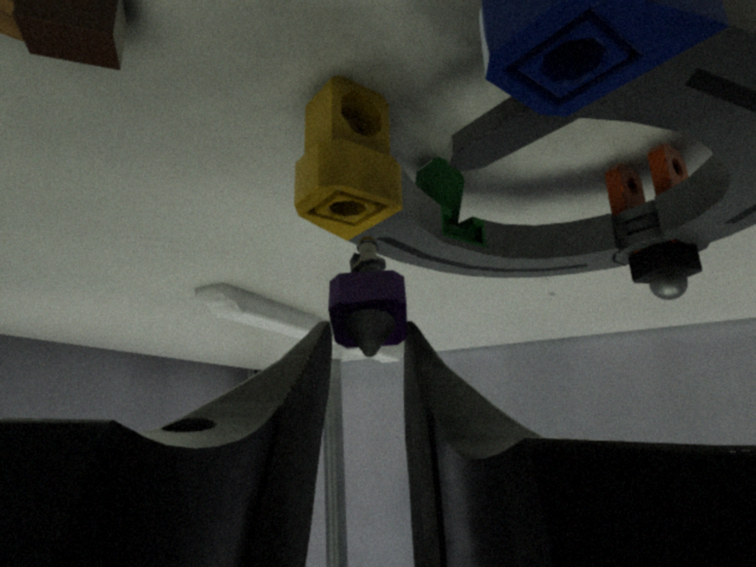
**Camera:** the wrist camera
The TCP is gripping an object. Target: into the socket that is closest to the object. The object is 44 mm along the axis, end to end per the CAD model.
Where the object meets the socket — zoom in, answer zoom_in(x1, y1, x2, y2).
zoom_in(250, 130, 450, 330)
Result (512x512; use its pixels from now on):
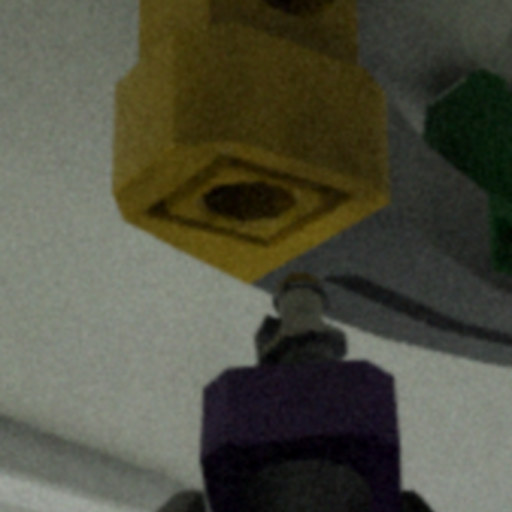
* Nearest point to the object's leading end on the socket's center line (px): (250, 288)
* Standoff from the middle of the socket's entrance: 12 mm

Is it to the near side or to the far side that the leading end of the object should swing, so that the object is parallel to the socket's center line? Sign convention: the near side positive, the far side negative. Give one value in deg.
25
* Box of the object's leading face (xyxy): [275, 268, 324, 304]
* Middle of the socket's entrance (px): (249, 205)
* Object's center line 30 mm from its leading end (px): (304, 471)

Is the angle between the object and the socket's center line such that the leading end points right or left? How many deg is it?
0°

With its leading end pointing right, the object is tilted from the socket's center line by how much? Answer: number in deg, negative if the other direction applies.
0

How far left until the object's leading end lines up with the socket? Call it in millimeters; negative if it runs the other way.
6

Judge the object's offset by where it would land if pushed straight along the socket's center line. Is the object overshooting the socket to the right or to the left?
right
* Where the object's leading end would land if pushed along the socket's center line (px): (298, 203)
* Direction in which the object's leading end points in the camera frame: [-0.03, -0.74, 0.67]
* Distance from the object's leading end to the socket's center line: 6 mm
